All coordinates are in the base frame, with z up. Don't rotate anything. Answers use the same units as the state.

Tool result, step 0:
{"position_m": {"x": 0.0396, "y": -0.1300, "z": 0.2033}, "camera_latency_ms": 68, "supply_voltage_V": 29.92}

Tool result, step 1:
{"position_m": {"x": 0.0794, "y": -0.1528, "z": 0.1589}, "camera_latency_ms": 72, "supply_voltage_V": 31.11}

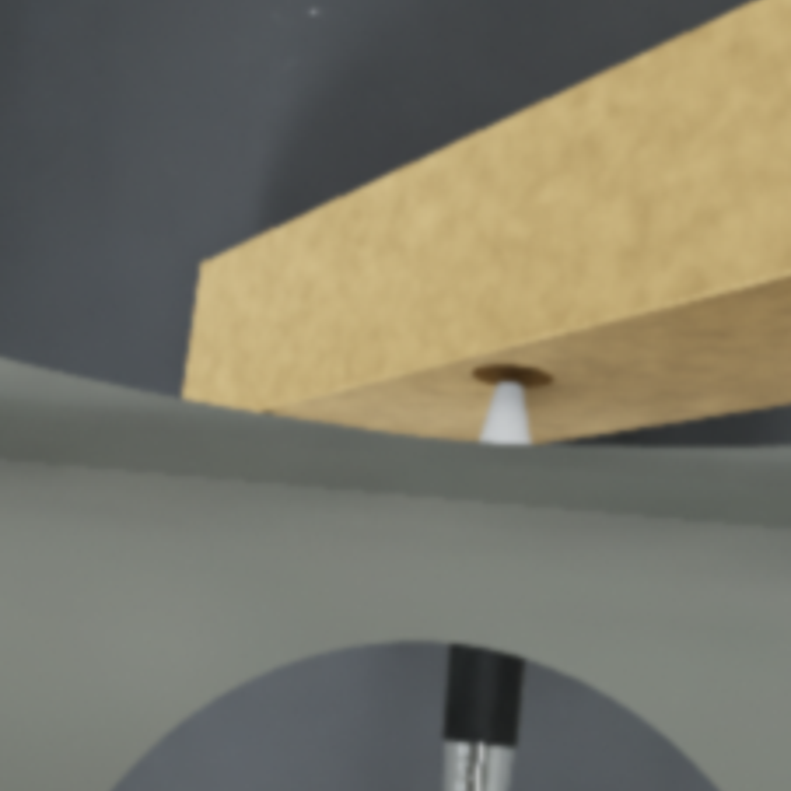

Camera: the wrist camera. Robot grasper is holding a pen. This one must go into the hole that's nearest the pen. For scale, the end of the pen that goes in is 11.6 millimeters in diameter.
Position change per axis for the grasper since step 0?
{"x": 0.0398, "y": -0.0228, "z": -0.0444}
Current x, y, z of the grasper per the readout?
{"x": 0.0794, "y": -0.1528, "z": 0.1589}
